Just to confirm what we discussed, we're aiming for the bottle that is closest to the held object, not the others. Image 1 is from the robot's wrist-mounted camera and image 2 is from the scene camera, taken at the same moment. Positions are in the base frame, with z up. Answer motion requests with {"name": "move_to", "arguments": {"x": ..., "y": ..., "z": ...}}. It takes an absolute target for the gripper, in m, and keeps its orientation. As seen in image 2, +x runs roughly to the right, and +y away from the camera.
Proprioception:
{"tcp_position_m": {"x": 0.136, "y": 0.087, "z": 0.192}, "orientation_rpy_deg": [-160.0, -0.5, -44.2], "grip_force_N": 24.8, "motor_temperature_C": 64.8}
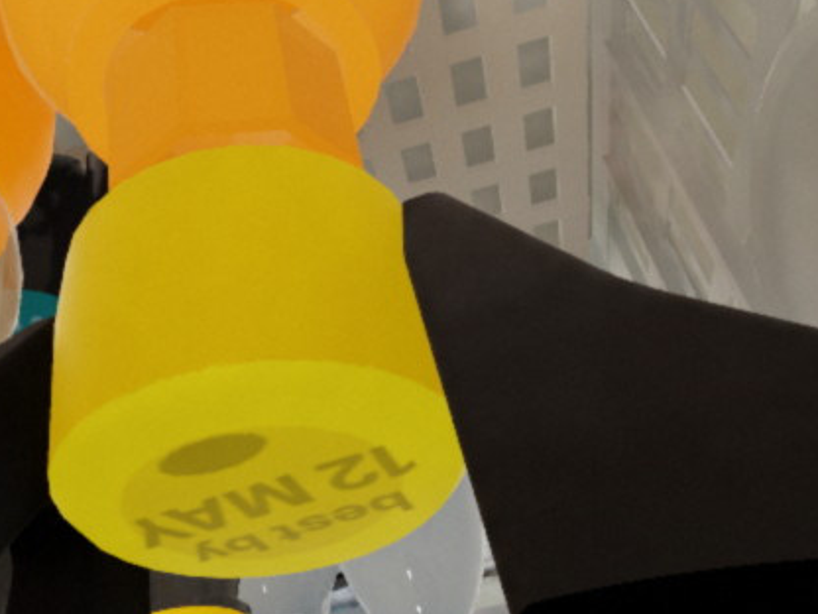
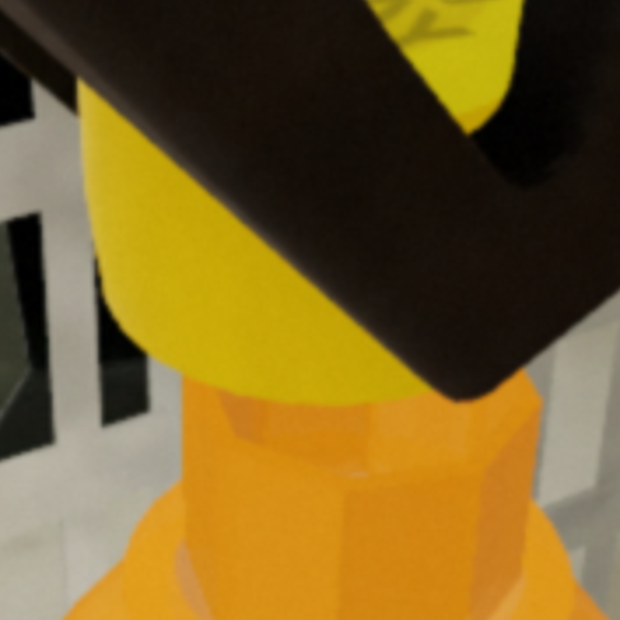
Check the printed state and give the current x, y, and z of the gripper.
{"x": 0.136, "y": 0.087, "z": 0.192}

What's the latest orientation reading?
[-160.0, -0.5, -44.2]
